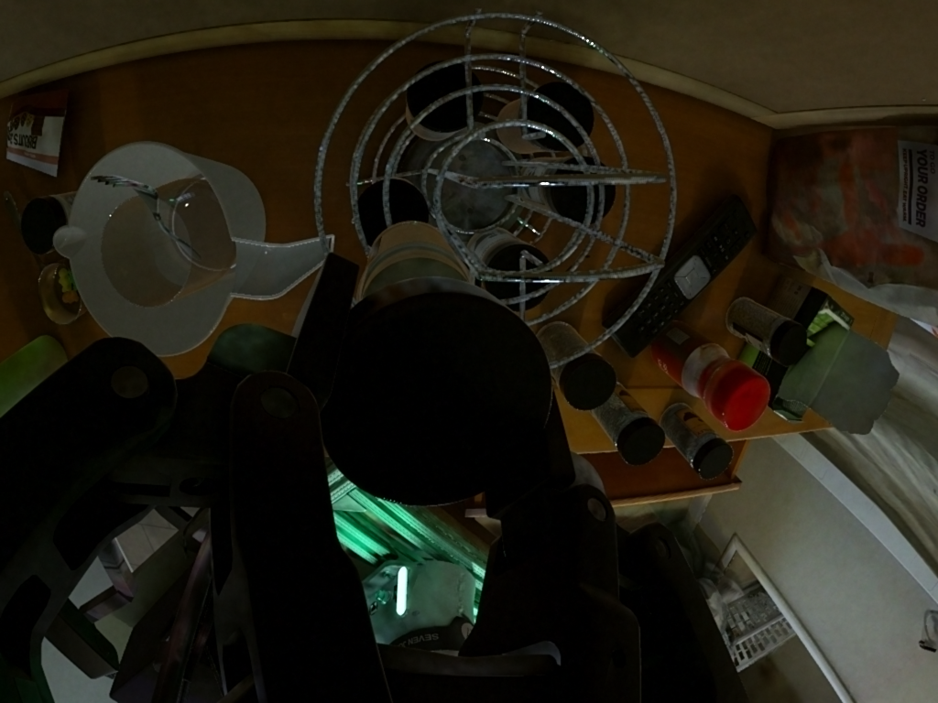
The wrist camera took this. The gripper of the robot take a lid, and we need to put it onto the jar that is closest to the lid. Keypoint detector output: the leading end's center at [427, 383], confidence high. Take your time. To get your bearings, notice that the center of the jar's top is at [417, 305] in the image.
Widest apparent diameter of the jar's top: 104 px
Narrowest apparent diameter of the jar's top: 98 px
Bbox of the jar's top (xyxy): [365, 254, 468, 352]
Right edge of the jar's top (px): [469, 298]
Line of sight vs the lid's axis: 28°
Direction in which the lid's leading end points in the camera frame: [-0.27, -0.36, 0.89]
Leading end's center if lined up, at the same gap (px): [431, 407]
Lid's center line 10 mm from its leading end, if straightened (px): [431, 408]
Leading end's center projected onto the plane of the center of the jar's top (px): [415, 290]
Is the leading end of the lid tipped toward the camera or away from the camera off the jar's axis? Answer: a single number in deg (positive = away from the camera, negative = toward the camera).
1
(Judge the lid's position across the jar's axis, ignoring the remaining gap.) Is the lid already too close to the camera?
Yes
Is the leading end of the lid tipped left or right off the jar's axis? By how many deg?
Left, 7°
